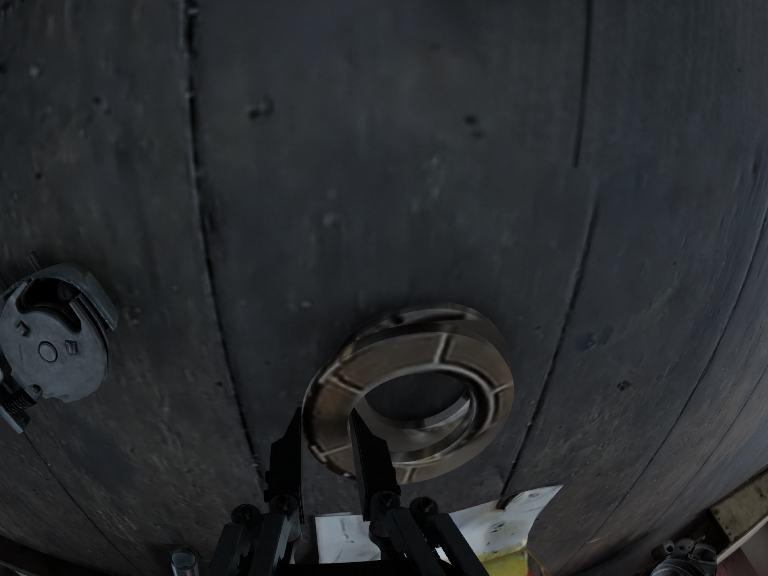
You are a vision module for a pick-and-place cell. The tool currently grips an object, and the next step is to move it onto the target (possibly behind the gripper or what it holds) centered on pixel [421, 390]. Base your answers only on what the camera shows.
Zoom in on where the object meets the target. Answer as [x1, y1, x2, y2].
[160, 170, 560, 570]
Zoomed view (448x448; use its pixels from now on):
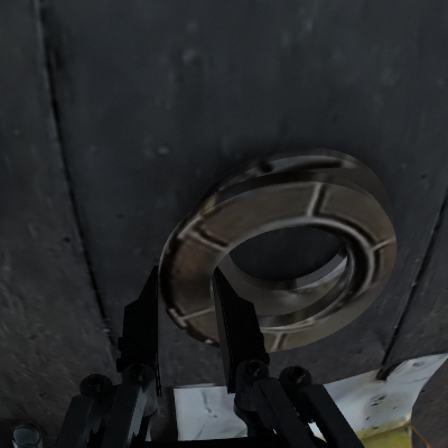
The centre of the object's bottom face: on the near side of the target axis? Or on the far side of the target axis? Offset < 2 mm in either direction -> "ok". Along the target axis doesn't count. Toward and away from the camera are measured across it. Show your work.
Leading end at (279, 271), target at (293, 247)
Gap along the axis ≈ 19.8 mm
Pushed straight on, it lands at (270, 241)
Its miss has a component of 12.6 px to the near side
Scale that way ≈ 1.49 px/mm
Offset = 12.6 / 1.49 = 8.5 mm
Answer: near side
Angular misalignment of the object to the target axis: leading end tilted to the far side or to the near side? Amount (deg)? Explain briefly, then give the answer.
Leading end at (279, 271)
10 mm back along its center line: (284, 288)
If it were straight, that would be at (284, 288)
The difference has a component of 0.3 px to the near side
At about 1.51 px/mm, that's 0.3 / 1.51 = 0.2 mm
Its back end leans asin(0.2 / 10) = 1° that way, so its leading end points to the far side
Answer: 1° to the far side
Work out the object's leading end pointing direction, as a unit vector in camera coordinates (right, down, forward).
[-0.16, -0.46, 0.88]
